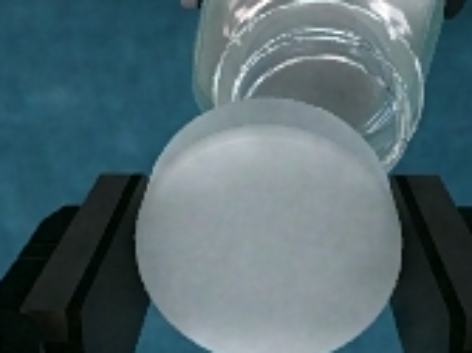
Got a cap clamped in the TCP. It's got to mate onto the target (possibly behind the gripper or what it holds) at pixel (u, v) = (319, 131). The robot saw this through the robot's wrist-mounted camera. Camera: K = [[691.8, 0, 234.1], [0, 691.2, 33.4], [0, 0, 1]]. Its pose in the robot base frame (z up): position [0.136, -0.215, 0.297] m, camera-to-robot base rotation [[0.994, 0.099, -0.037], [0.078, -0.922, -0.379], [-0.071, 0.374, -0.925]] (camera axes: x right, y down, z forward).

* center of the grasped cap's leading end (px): [268, 212]
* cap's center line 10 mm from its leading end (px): [267, 247]
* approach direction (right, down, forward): [0.07, -0.37, 0.92]
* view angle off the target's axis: 30°
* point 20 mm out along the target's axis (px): [324, 191]
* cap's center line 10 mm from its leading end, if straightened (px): [266, 255]
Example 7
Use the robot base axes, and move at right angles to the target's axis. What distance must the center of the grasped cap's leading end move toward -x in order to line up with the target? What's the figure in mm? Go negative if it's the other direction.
-9.1
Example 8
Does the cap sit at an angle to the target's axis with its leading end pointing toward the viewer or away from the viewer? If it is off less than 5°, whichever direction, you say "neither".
away
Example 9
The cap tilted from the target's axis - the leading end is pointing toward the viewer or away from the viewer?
away
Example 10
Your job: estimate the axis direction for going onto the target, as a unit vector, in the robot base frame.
[0.00, 0.00, -1.00]
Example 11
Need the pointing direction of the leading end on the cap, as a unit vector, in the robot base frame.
[0.00, -0.13, -0.99]
